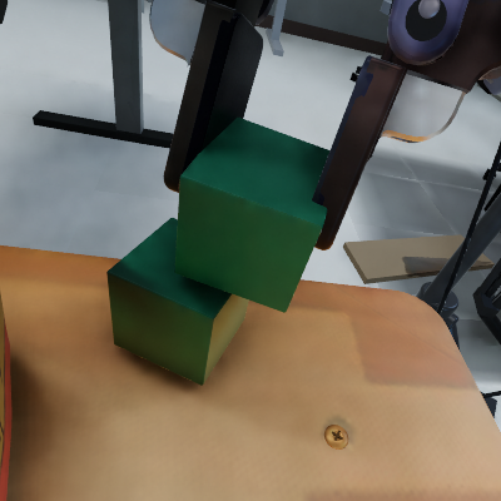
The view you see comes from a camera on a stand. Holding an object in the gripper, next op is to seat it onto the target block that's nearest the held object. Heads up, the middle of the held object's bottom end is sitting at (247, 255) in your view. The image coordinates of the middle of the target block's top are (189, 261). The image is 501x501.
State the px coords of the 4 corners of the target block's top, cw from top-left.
(104, 271), (171, 215), (261, 253), (213, 319)

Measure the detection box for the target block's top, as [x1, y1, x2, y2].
[104, 215, 261, 319]

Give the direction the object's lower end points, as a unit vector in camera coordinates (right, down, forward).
[-0.23, 0.64, 0.73]

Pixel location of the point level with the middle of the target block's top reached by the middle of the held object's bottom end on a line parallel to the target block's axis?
(246, 263)

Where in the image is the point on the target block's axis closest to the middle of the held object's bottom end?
(190, 252)

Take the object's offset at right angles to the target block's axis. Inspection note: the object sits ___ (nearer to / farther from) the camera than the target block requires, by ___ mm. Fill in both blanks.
Farther from, 2.6 mm

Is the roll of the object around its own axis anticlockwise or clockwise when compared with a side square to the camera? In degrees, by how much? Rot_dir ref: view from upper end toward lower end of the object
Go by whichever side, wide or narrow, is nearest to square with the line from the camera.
Clockwise, 8°

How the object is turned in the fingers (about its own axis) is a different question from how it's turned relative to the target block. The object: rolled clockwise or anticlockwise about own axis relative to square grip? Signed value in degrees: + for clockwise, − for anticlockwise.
-6

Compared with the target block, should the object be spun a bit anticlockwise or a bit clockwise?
clockwise

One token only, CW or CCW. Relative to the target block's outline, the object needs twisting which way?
CW

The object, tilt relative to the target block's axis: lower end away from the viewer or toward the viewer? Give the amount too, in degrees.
Away, 7°

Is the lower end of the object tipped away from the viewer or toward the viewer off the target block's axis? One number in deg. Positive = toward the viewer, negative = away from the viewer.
-7
